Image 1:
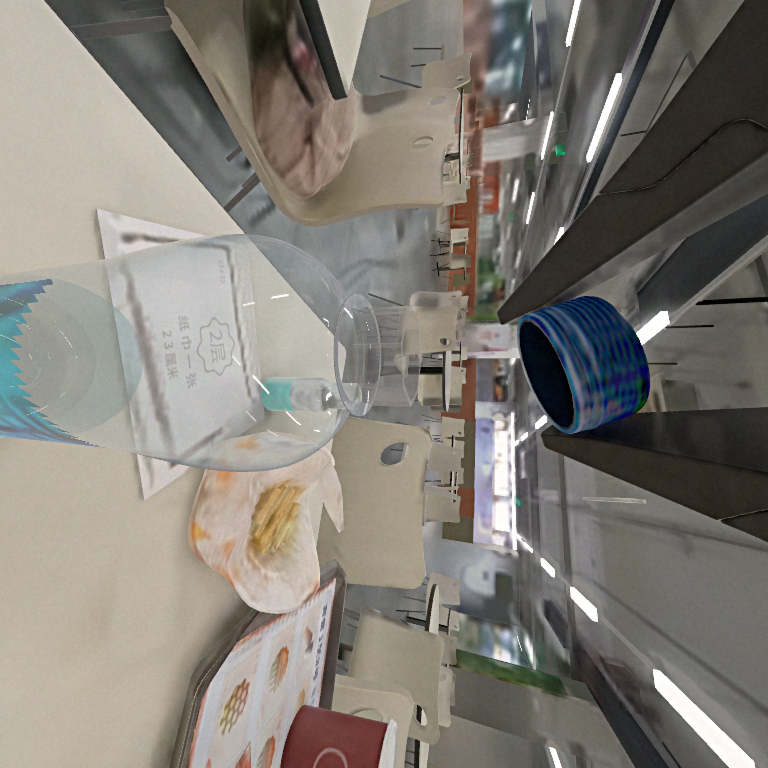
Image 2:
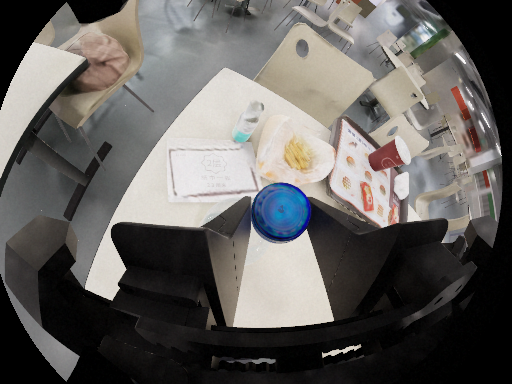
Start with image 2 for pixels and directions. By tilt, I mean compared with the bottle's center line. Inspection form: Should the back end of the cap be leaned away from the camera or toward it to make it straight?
The back end should be leaned 18° away from the camera.

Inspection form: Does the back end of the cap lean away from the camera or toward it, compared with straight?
The back end leans 18° toward the camera.

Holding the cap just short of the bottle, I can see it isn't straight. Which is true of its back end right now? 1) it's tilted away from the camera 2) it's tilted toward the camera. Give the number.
2

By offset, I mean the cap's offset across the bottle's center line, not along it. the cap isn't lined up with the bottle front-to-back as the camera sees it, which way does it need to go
forward, toward the camera

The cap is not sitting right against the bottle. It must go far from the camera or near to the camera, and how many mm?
Near to the camera, by 6 mm.

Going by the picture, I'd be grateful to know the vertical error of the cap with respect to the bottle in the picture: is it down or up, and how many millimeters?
Up, 6 mm

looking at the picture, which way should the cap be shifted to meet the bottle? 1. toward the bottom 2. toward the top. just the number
1

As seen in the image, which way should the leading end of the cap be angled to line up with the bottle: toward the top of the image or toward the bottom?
top

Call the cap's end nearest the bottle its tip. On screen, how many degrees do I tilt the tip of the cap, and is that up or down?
9°, up
